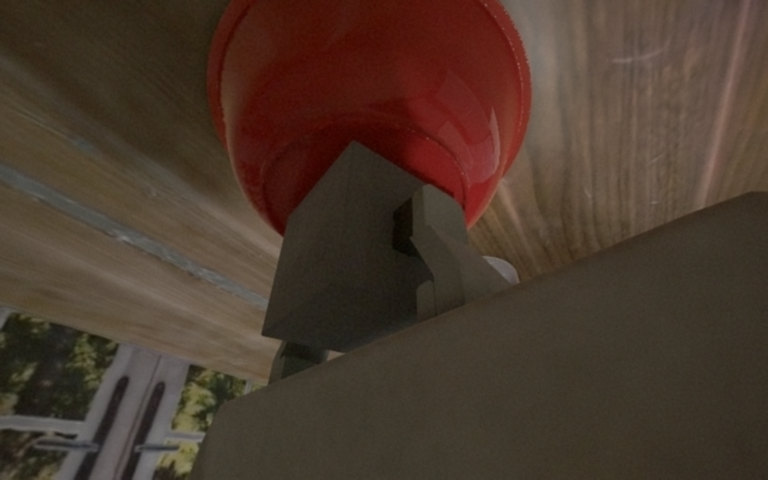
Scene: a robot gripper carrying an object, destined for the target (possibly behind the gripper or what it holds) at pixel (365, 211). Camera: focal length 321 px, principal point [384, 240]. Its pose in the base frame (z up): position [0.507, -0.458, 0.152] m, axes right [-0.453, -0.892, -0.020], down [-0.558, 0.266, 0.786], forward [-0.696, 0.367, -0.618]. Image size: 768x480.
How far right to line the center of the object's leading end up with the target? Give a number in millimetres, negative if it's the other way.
-2.8
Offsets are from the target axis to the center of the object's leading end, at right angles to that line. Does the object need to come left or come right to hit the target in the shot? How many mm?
Left, 2.8 mm
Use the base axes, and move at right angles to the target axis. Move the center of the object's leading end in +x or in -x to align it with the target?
-x
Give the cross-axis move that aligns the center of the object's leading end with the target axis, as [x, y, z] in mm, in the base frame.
[-1.3, 4.1, 0.0]
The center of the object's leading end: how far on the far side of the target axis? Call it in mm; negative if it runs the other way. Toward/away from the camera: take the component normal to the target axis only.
-3.3
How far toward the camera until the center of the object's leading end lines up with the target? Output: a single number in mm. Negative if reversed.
-3.3
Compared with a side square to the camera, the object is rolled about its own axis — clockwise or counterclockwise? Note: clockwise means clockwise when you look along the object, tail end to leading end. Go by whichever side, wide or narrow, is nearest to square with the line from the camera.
Clockwise
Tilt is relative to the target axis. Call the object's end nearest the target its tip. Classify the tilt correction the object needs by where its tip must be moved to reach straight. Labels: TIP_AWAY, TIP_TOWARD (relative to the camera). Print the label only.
TIP_AWAY
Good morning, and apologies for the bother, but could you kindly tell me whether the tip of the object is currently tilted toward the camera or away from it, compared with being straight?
Toward
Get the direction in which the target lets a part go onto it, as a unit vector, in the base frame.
[0.00, 0.00, -1.00]
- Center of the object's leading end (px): [371, 210]
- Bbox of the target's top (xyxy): [285, 145, 444, 256]
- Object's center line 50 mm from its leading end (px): [366, 323]
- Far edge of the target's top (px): [362, 256]
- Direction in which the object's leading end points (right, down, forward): [0.01, -0.82, 0.57]
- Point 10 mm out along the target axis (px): [363, 228]
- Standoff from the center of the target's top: 2.5 mm
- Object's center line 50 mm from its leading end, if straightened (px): [365, 319]
